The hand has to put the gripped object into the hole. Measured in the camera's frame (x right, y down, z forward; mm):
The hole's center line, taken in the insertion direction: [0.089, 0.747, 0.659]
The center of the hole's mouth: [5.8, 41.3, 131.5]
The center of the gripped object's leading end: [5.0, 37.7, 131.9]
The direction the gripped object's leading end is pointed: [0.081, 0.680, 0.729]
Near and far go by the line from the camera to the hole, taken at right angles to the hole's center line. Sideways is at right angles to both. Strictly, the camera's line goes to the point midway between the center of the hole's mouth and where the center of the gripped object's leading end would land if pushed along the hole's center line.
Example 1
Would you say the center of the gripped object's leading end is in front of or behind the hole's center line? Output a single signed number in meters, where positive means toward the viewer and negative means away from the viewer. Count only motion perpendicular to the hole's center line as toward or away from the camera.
-0.0028
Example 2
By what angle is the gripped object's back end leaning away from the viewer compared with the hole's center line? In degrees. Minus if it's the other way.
-5.6
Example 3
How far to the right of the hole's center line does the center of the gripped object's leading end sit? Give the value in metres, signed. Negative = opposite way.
-0.0004
